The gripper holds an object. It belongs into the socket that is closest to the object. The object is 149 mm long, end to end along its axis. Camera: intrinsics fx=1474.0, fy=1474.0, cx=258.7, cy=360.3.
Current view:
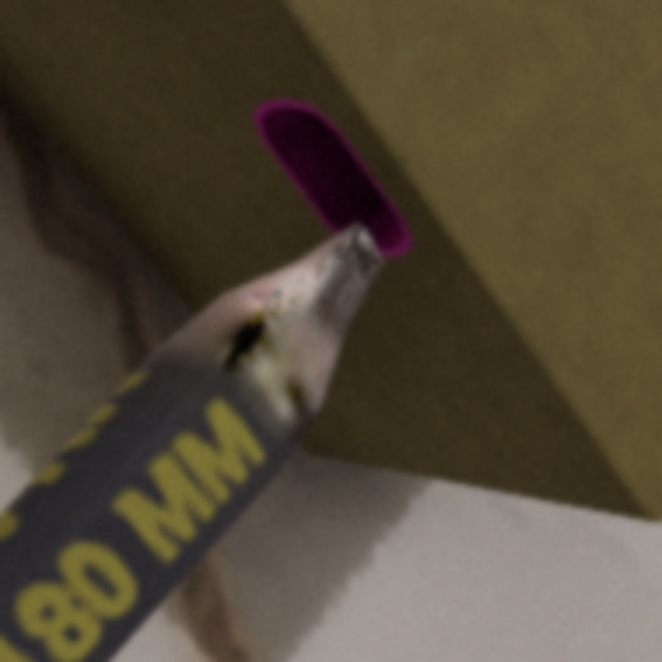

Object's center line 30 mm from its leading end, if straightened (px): [123, 523]
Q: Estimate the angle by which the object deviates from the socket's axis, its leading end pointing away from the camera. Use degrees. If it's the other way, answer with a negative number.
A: -1
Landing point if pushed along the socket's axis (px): [418, 187]
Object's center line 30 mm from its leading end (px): [115, 519]
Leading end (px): [369, 242]
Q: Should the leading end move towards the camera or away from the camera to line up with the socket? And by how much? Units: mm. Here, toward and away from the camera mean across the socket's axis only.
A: Away, 9.3 mm
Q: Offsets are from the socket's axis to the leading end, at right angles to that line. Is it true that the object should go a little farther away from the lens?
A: Yes
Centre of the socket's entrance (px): [332, 180]
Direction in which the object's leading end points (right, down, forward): [0.64, -0.70, 0.32]
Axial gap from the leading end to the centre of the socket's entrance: 6.7 mm
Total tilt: 2°
